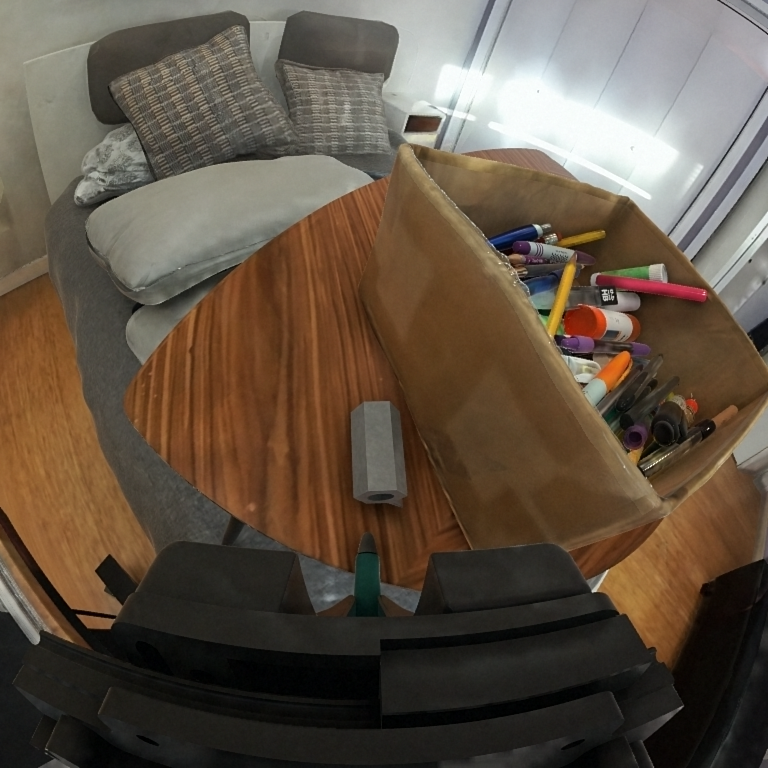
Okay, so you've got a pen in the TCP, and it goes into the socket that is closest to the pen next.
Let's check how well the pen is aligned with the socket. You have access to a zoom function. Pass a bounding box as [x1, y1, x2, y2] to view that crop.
[280, 460, 440, 620]
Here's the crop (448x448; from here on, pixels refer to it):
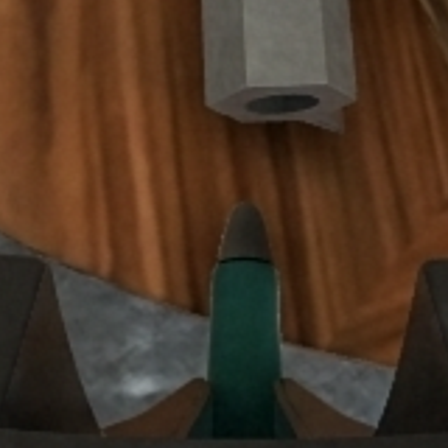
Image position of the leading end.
[246, 204]
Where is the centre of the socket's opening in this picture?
[282, 104]
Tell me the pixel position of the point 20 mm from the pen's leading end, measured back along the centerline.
[244, 327]
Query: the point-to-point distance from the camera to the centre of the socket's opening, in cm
17.3 cm
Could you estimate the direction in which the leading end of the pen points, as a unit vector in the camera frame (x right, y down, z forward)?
[-0.01, -0.74, 0.68]
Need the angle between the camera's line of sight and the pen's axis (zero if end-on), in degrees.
70
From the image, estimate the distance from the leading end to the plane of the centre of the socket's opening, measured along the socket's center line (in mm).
15.4
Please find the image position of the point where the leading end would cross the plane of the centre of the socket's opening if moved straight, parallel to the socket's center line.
[241, 110]
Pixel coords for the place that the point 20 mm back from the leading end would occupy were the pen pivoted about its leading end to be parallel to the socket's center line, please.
[253, 330]
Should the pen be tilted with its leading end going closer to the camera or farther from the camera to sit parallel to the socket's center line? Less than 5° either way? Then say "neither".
Closer
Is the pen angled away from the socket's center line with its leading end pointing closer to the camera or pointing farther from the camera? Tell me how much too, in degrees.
10° farther
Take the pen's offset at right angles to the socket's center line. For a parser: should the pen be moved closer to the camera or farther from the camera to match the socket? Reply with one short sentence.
It should be moved closer to the camera.
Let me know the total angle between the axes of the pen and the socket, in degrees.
11
